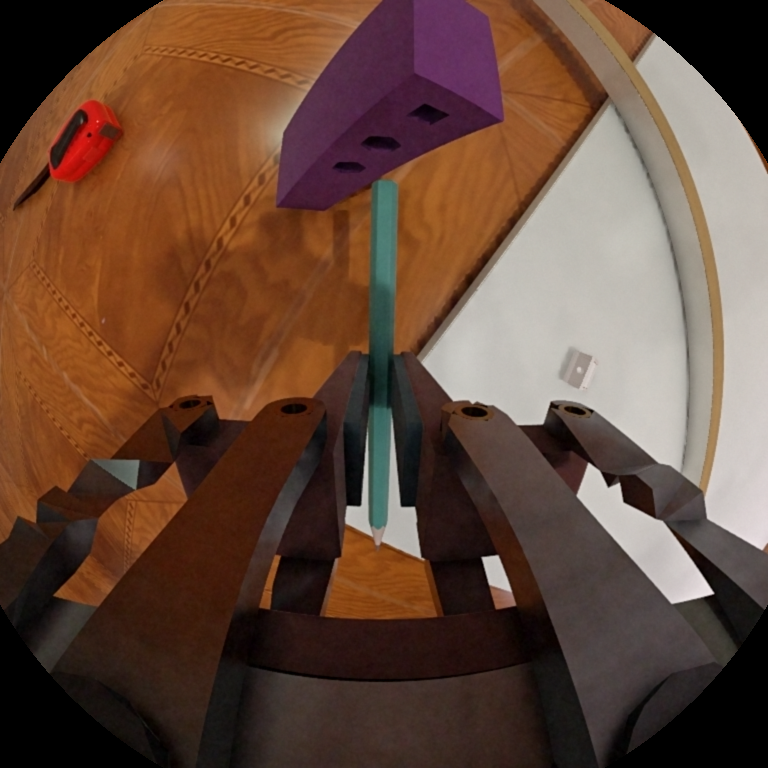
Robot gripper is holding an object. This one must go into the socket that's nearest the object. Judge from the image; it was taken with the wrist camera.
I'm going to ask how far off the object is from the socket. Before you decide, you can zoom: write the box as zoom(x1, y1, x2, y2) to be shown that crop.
zoom(310, 110, 450, 250)
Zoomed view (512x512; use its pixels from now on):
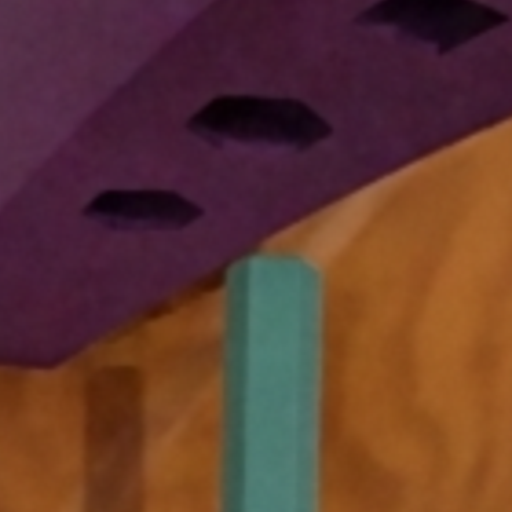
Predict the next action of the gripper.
Shift the object 1.9 mm to the left and 5.9 mm toward the viewer. Then slide it straight in.
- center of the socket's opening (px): (259, 126)
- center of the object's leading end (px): (274, 266)
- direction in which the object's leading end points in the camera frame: [0.02, -0.95, -0.32]
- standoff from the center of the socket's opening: 12.5 mm
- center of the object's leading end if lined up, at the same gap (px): (254, 243)
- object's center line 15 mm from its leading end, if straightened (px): (269, 413)
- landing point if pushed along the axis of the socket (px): (278, 154)
